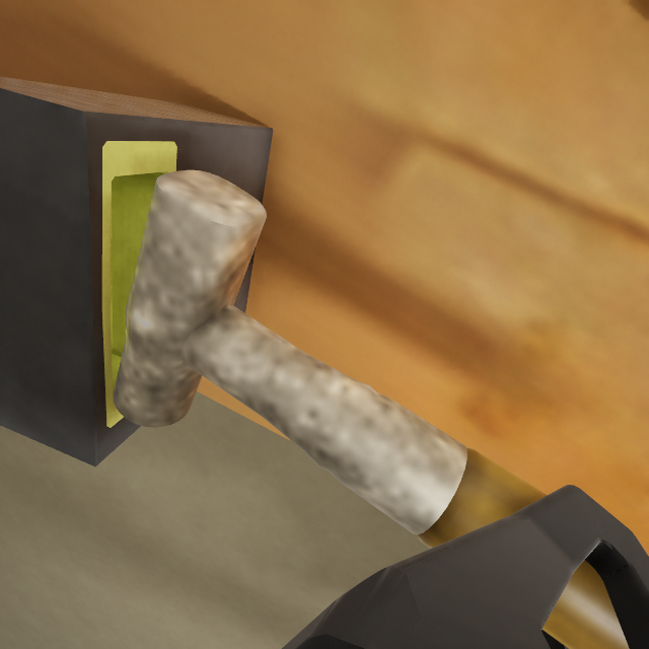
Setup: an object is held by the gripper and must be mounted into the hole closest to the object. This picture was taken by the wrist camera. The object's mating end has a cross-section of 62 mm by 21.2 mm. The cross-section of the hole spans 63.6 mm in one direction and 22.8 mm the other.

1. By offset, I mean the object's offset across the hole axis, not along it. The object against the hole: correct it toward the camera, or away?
away
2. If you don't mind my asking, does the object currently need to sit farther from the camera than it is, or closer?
farther
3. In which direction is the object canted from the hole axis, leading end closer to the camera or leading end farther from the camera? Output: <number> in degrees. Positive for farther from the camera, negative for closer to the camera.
-4
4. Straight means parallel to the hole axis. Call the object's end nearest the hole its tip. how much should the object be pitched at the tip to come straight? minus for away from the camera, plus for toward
-4°
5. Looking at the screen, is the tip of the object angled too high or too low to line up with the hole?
Too high
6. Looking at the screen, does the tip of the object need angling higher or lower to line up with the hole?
Lower
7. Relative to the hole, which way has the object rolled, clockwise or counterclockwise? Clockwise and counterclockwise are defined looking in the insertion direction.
counterclockwise
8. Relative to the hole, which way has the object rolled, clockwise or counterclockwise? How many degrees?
counterclockwise, 3 deg
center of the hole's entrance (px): (140, 293)
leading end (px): (143, 290)
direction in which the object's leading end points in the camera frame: [-0.84, -0.54, 0.11]
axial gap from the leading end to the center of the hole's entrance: 9 mm
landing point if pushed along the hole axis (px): (110, 278)
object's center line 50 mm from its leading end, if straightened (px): (342, 359)
